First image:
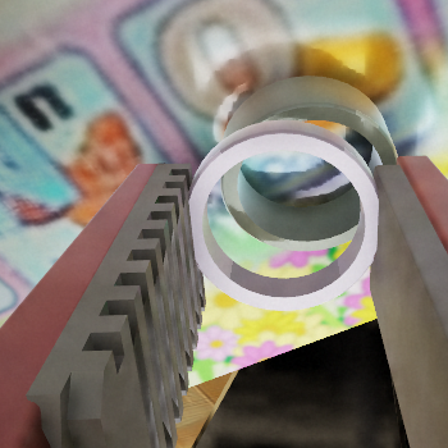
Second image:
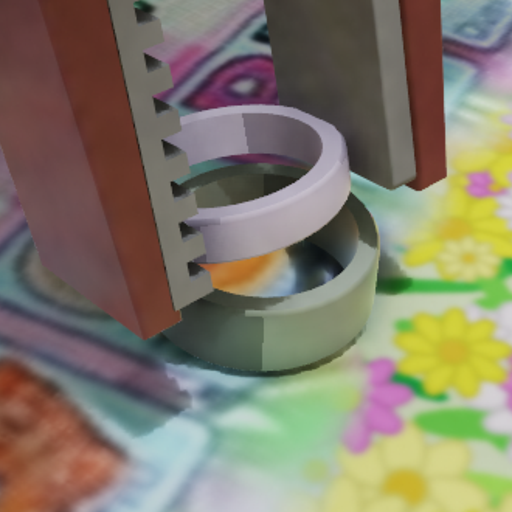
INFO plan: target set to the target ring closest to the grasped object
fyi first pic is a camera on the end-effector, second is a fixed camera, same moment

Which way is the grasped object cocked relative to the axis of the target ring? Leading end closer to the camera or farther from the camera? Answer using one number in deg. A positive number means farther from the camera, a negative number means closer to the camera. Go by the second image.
-9
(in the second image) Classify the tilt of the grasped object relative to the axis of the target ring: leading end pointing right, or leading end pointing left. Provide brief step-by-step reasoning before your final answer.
Leading end at (232, 199)
10 mm back along its center line: (215, 110)
If it were straight, that would be at (234, 118)
The difference has a component of 19.8 px left
At about 10.57 px/mm, that's 19.8 / 10.57 = 1.9 mm
Its tail end leans asin(1.9 / 10) = 11° that way, so its leading end points right
=> right
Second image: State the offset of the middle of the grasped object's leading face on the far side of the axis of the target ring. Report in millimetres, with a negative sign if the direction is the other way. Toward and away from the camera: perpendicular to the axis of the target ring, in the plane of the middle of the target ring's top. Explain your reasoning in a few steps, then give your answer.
The second image: leading end at (232, 199), target ring at (264, 231)
The first image: leading end at (284, 211), target ring at (310, 185)
Let g be the gap along the axis, d the offset away from the second image's camera, and s the offset to the right in the second image
s ≈ -3.4 mm
In the second image it looks 3.0 mm out along the axis: 0.76 g + 0.65 d + 0.01 s = 3.0
In the first image it looks 2.7 mm out along the axis: 0.58 g - 0.56 d + 0.59 s = 2.7
Solving: g = 5.9 mm, d = -2.3 mm
=> -2.3
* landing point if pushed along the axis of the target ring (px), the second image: (230, 244)
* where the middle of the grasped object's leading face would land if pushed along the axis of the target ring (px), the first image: (281, 185)
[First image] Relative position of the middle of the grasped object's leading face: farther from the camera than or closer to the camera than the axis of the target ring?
closer
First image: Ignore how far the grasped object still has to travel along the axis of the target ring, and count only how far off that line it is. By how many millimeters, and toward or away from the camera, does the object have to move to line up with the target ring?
0.7 mm away from the camera.
